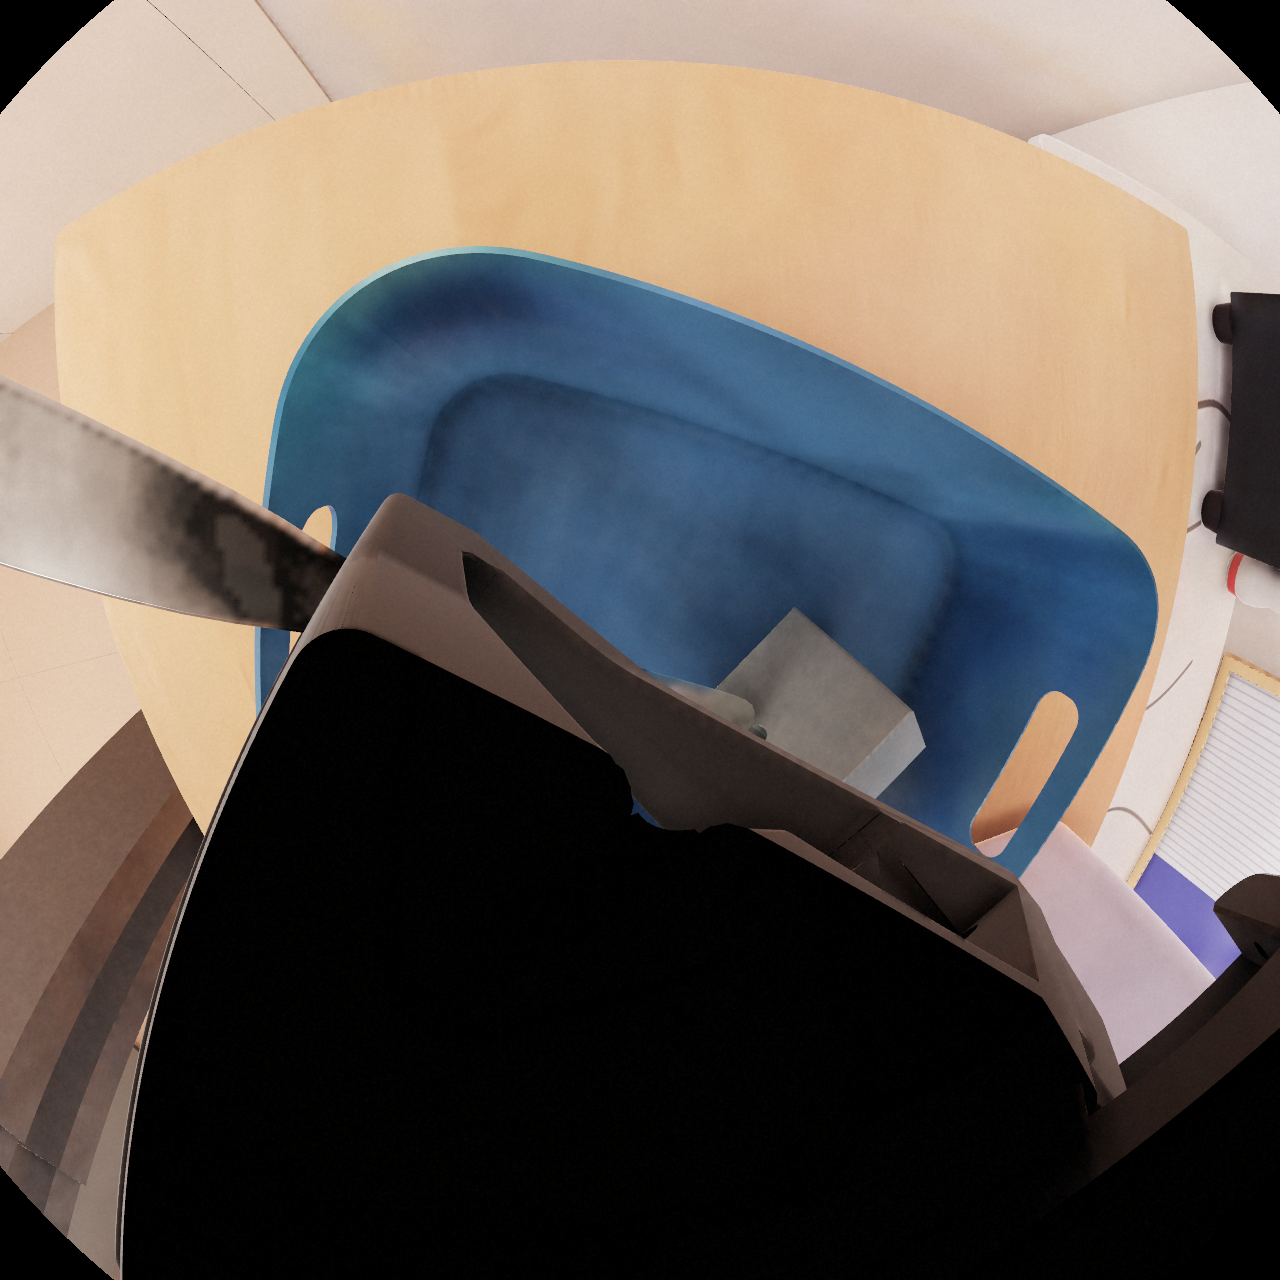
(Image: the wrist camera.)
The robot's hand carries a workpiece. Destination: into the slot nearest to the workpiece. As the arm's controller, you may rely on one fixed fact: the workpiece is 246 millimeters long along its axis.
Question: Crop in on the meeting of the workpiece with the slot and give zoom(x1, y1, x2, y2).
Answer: zoom(690, 670, 830, 810)
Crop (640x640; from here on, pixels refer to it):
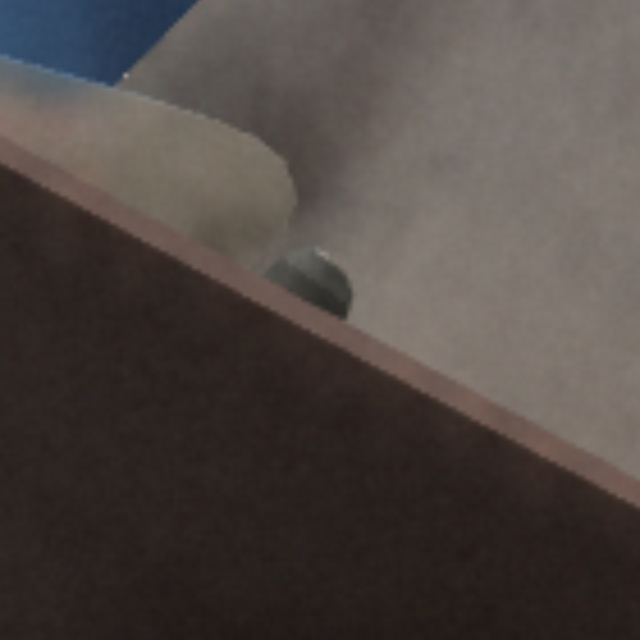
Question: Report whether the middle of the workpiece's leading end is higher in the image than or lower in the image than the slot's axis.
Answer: higher
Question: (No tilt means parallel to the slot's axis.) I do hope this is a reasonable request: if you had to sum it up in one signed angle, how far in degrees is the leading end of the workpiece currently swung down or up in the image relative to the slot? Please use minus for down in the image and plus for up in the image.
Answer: +9°
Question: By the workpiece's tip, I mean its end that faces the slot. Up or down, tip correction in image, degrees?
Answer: Down 9°
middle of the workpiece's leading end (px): [239, 252]
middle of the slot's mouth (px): [241, 359]
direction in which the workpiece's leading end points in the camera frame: [0.53, 0.24, 0.82]
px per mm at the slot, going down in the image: 16.0
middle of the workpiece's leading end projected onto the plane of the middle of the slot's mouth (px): [244, 255]
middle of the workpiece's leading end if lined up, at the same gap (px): [236, 356]
